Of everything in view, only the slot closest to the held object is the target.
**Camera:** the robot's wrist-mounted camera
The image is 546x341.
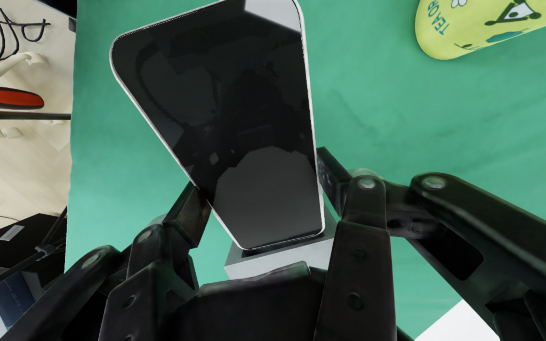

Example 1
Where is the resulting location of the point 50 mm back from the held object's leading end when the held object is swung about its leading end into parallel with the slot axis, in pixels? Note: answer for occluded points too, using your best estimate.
[264, 189]
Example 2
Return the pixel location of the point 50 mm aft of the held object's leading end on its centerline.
[268, 201]
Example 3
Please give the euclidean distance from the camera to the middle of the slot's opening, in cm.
15.7 cm
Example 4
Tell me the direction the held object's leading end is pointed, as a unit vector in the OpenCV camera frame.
[0.24, 0.78, 0.58]
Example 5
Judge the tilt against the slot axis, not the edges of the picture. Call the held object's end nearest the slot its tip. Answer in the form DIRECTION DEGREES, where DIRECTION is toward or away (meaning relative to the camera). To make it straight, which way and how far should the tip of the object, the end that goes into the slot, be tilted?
toward 19
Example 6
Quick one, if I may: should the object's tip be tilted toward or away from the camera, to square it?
Toward
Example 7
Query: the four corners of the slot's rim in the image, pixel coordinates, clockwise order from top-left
[243, 248], [321, 227], [325, 236], [240, 258]
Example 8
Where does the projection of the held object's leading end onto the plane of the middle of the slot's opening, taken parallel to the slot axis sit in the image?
[283, 241]
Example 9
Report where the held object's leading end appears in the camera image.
[282, 238]
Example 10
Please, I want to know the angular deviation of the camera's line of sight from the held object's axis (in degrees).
31°
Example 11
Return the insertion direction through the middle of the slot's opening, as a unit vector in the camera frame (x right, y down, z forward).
[0.31, 0.90, 0.29]
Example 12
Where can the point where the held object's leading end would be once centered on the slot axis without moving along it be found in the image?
[280, 239]
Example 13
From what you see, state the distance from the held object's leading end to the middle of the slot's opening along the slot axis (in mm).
4 mm
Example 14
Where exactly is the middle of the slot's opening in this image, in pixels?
[281, 242]
